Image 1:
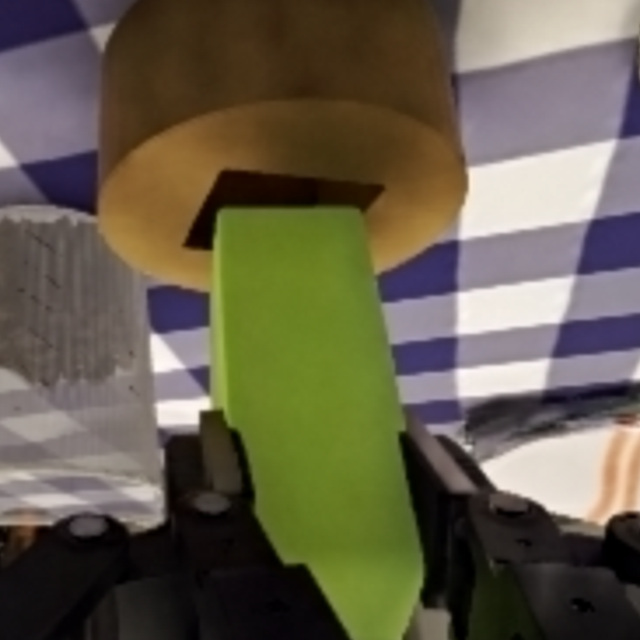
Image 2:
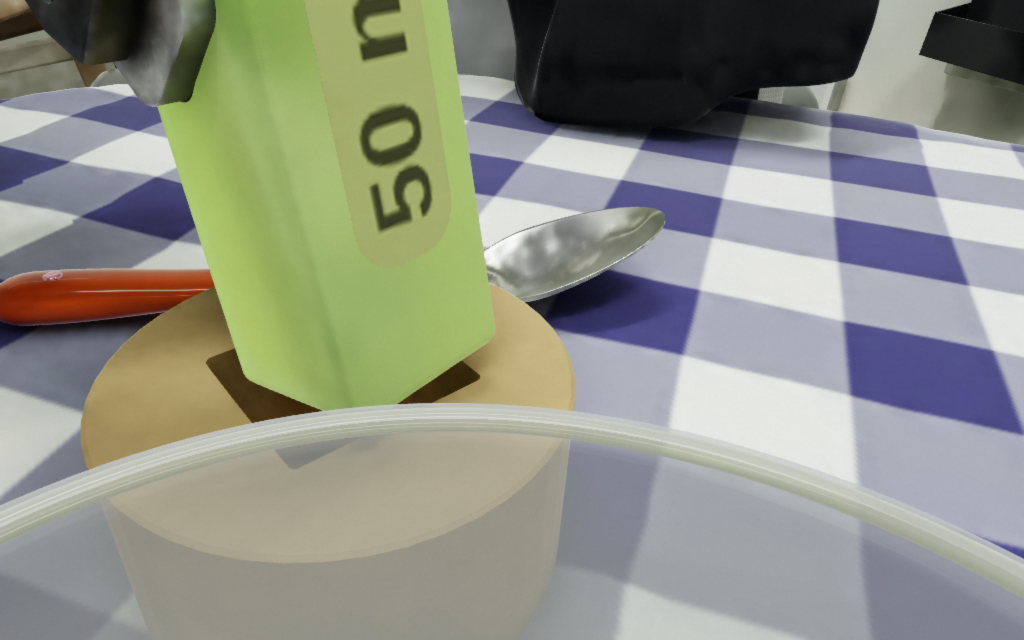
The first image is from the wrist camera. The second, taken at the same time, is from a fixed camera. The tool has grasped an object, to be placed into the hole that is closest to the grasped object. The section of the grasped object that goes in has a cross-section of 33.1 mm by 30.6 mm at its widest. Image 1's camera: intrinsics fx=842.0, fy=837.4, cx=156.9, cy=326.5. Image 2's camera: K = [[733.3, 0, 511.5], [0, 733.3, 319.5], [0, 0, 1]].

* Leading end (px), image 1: (280, 246)
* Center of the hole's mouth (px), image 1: (278, 218)
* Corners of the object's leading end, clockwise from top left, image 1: (219, 202), (358, 202), (334, 284), (211, 284)
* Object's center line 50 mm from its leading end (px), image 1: (303, 434)
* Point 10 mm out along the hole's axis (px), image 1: (281, 256)
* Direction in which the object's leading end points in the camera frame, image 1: [0.00, -0.82, 0.58]
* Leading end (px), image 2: (374, 365)
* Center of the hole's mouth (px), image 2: (342, 368)
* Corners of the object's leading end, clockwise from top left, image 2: (249, 386), (381, 312), (496, 344), (363, 436)
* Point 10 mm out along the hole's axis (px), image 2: (337, 321)
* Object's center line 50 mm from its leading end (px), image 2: (306, 61)
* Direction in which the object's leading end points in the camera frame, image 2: [0.11, 0.89, 0.44]
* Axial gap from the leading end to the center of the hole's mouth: 3.3 mm
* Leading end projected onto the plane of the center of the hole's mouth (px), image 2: (376, 380)
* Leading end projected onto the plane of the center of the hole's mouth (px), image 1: (279, 234)
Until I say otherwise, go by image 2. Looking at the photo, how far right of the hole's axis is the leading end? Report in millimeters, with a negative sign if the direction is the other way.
5.6
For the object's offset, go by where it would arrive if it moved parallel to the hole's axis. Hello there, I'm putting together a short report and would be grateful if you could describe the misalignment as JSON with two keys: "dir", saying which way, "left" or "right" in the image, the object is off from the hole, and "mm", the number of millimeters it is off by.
{"dir": "right", "mm": 5.6}
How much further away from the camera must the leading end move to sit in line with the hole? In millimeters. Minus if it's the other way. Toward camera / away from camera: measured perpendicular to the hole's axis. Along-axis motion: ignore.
4.6
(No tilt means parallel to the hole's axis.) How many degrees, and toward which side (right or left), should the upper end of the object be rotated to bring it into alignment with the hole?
7° to the right
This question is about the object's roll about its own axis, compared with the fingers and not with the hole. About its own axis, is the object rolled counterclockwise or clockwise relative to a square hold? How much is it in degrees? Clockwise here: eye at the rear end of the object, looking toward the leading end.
Counterclockwise, 1°
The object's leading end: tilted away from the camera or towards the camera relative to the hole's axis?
Towards
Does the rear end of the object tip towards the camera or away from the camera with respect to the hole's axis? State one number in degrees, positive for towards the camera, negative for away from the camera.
-9
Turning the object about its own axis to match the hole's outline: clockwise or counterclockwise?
Clockwise
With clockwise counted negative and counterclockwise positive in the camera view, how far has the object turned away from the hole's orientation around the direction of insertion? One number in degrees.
+11°
